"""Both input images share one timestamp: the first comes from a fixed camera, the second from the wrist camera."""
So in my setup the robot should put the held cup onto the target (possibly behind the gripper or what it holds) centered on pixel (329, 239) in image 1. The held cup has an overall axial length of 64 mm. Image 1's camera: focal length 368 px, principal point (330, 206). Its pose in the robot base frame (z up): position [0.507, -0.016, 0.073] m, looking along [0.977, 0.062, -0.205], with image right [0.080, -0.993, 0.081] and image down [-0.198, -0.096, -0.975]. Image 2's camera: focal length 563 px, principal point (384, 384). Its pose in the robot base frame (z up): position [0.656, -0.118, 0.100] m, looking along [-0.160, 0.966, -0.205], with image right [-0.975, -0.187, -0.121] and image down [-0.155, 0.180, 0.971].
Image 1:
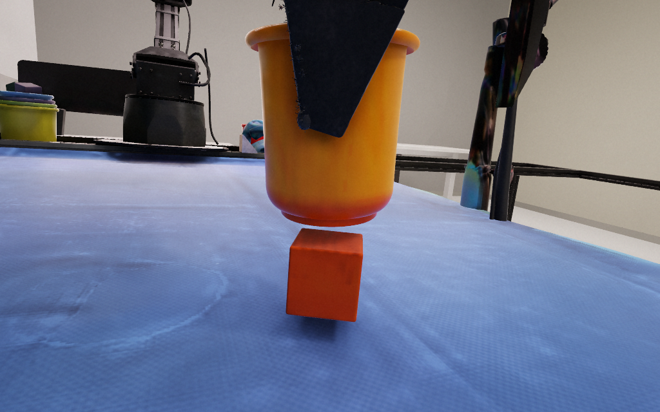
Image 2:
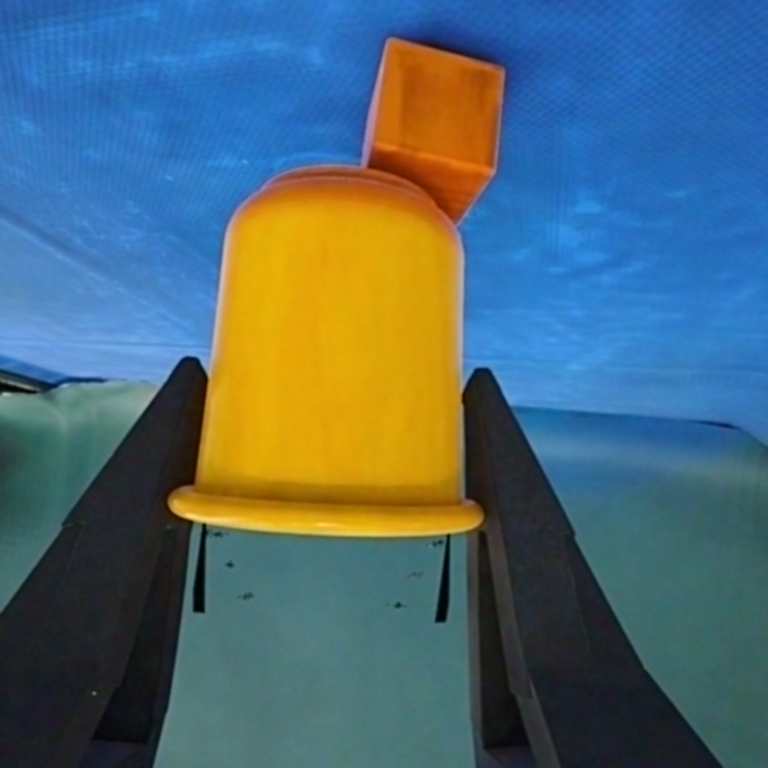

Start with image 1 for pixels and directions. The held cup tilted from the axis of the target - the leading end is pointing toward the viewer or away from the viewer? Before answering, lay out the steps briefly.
If it were straight, the held cup would be seen about 77° from end-on
It's seen about 73° from end-on
Its tail end leans 77 - 73 = 4° toward the viewer, so its leading end points away from the viewer
Answer: away
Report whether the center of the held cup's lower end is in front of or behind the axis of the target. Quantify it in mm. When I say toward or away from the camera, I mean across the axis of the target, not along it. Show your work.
Image 1: leading end at (329, 211), target at (329, 239)
Image 2: leading end at (349, 211), target at (419, 191)
Let g be the gap along the axis, d the offset away from image 1's camera, and s the offset to the right in image 1
s ≈ -1.0 mm
In image 1 it looks 11.0 mm out along the axis: 0.96 g + 0.29 d = 11.0
In image 2 it looks -14.6 mm across the axis (right is positive): -0.99 d + 0.13 s = -14.6
Solving: g = 7.0 mm, d = 14.6 mm
Answer: behind, 14.6 mm
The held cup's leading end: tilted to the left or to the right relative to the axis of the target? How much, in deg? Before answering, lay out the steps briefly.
Leading end at (329, 211)
20 mm back along its center line: (330, 161)
If it were straight, that would be at (333, 161)
The difference has a component of 3.1 px to the left
At about 2.59 px/mm, that's 3.1 / 2.59 = 1.2 mm
Its tail end leans asin(1.2 / 20) = 3° that way, so its leading end points to the right
Answer: right, 3 deg
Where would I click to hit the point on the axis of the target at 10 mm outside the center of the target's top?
(331, 212)
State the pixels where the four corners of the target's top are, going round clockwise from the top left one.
(300, 226), (363, 233), (364, 254), (288, 246)
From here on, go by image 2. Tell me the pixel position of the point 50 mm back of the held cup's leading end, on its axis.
(333, 445)
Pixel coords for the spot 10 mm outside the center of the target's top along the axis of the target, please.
(414, 233)
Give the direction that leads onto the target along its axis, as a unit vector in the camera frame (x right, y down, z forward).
[0.12, -0.97, 0.20]
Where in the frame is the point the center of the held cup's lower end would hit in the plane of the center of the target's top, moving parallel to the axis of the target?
(353, 181)
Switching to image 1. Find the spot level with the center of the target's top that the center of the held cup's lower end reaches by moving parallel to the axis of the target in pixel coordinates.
(327, 228)
